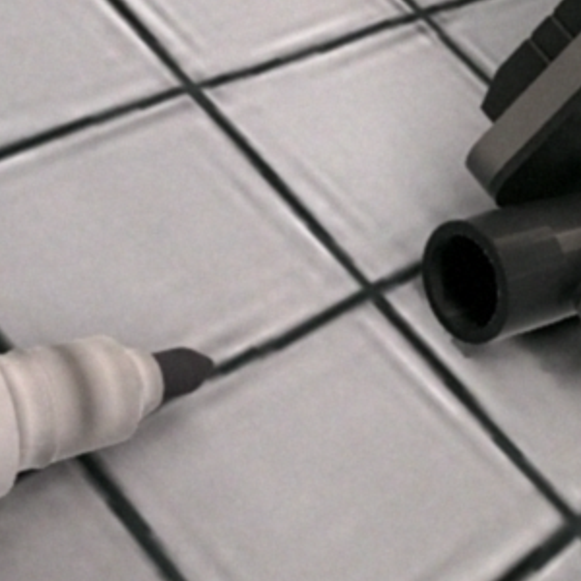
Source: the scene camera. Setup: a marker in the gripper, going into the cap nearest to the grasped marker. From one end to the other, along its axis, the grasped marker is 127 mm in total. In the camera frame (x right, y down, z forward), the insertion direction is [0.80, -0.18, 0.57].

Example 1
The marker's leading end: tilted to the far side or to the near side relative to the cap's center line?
far side

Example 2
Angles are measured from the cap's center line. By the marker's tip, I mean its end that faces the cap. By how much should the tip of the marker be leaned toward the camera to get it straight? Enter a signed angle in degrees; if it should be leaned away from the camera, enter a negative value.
3°

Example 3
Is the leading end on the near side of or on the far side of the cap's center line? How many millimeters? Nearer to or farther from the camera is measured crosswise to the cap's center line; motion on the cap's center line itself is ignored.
near side, 4 mm

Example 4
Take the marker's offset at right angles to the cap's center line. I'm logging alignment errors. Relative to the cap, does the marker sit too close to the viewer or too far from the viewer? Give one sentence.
It sits too close to the viewer.
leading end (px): [211, 363]
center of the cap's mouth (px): [462, 282]
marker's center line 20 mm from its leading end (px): [40, 405]
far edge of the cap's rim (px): [432, 291]
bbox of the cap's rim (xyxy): [429, 234, 497, 331]
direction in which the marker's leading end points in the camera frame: [0.78, -0.14, 0.61]
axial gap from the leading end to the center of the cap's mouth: 40 mm
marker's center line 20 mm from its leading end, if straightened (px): [37, 412]
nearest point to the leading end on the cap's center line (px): [189, 358]
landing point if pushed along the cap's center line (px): [487, 285]
